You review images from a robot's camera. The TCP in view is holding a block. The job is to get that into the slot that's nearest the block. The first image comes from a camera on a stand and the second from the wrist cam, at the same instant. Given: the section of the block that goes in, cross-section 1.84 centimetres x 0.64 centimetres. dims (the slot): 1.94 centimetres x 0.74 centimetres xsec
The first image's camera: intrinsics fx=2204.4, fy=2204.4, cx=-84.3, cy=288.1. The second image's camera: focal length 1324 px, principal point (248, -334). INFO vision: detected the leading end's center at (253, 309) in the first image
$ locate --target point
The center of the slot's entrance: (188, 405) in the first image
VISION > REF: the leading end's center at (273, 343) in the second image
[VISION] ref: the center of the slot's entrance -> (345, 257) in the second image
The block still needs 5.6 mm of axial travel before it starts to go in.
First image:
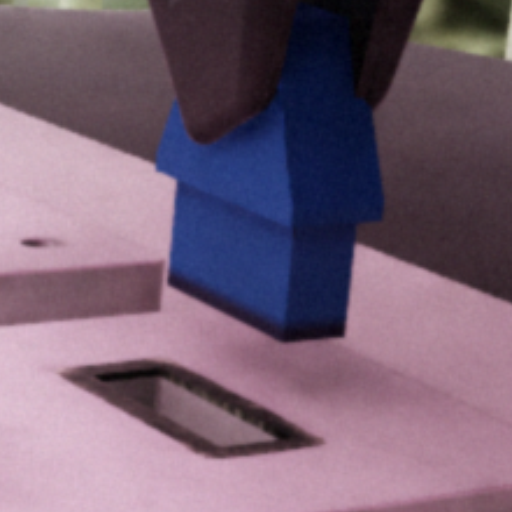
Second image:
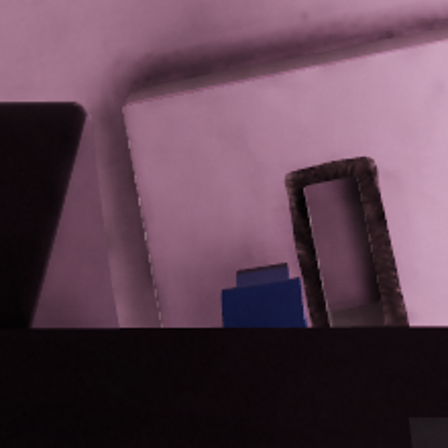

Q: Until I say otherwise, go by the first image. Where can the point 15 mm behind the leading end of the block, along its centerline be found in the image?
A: (269, 142)
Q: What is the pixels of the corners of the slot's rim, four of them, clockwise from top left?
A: (89, 374), (160, 367), (294, 438), (219, 447)
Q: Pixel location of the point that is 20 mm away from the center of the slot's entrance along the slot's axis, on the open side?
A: (211, 172)
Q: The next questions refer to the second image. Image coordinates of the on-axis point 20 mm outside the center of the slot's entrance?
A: (355, 313)
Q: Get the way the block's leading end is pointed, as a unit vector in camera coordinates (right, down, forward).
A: [0.00, 0.13, 0.99]
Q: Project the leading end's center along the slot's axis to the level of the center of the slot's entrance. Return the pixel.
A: (273, 326)
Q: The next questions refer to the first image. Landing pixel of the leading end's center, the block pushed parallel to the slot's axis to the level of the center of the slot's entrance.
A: (246, 370)
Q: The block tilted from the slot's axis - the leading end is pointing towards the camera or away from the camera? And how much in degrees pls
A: 0 degrees
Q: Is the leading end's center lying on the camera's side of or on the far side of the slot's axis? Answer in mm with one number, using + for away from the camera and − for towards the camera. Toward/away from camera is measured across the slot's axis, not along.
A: 12
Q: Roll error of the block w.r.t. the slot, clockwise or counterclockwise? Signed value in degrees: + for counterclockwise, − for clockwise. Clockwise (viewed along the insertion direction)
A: -2
